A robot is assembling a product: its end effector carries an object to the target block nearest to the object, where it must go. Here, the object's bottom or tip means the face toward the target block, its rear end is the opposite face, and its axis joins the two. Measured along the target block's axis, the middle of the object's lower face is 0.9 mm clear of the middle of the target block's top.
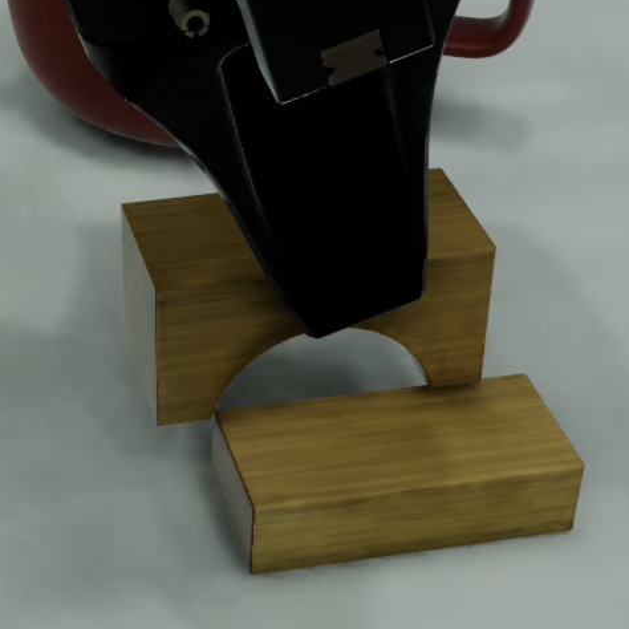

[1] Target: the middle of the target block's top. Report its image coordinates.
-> [397, 436]
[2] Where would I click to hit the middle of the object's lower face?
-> [300, 358]
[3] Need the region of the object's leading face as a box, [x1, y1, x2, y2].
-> [123, 295, 482, 428]
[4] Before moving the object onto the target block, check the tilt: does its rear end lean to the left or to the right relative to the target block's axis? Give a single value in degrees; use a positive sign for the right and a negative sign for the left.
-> -1
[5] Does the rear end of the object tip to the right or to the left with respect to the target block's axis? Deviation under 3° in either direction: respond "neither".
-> neither
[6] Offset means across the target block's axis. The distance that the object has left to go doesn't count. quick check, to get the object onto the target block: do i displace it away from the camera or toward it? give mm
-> toward the camera, 19.2 mm
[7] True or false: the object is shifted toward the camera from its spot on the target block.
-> False
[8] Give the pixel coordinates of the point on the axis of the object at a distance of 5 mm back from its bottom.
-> [301, 335]
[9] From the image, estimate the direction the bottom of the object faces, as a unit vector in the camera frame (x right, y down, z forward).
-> [-0.02, 0.80, 0.60]
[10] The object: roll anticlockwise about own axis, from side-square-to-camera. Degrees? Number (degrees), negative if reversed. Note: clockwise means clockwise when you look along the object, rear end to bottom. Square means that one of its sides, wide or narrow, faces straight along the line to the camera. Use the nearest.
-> +17
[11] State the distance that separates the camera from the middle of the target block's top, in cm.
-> 31.5 cm
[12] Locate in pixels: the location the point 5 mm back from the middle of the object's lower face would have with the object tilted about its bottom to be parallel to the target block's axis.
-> [301, 335]
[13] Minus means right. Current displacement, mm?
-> 18.1 mm
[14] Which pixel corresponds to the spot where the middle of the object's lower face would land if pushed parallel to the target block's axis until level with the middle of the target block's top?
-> [299, 362]
